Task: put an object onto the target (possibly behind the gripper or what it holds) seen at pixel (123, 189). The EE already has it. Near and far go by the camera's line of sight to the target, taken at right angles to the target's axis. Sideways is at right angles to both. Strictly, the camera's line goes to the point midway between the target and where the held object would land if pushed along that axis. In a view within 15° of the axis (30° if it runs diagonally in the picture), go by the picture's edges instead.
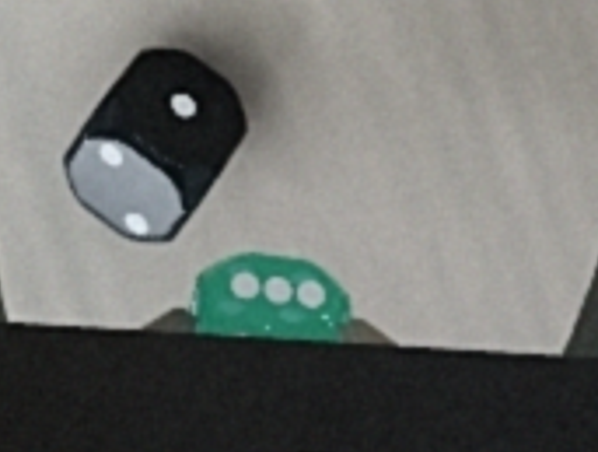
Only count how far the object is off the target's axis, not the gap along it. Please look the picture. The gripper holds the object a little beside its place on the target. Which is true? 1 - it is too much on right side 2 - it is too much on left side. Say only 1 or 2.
1

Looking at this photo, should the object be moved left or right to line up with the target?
It should be moved left.

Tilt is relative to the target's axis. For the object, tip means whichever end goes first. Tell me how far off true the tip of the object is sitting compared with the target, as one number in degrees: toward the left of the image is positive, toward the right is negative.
24°
